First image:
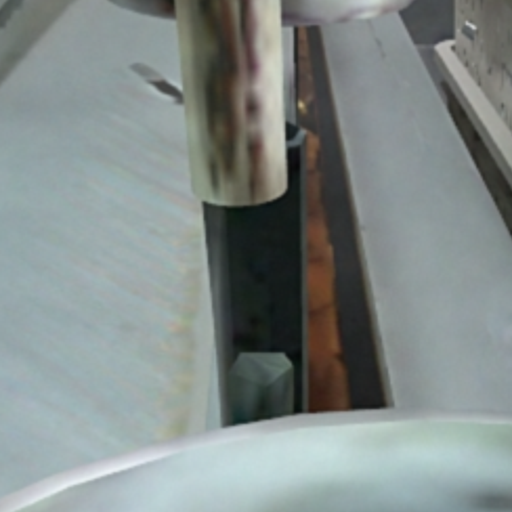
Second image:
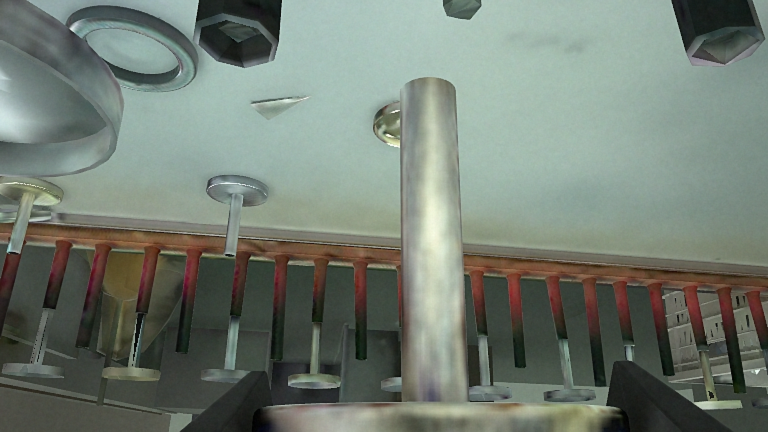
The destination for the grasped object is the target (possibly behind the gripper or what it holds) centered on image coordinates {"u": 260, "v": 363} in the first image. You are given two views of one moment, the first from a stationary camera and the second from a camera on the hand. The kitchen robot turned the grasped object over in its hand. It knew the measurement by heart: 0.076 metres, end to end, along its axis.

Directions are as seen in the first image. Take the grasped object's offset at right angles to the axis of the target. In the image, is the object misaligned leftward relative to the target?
Yes

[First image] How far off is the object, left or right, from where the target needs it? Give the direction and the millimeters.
2 mm left

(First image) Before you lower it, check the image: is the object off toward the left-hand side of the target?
Yes

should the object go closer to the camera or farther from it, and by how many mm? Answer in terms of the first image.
closer to the camera, 8 mm

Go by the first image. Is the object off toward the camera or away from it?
away

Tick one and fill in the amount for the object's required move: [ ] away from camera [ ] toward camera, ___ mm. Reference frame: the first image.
Toward camera, 8 mm

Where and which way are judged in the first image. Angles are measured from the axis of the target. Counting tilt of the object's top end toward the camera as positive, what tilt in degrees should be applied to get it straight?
-2°

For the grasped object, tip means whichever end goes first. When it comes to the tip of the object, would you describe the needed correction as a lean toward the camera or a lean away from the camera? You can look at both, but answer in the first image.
Toward

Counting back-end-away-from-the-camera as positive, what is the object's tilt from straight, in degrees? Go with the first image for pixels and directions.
-2 degrees
